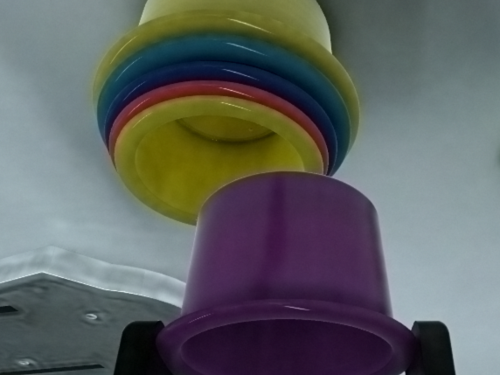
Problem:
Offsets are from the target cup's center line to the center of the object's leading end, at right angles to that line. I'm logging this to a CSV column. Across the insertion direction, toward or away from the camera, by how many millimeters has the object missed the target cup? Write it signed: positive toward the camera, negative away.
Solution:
16
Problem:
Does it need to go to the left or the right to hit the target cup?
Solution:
left
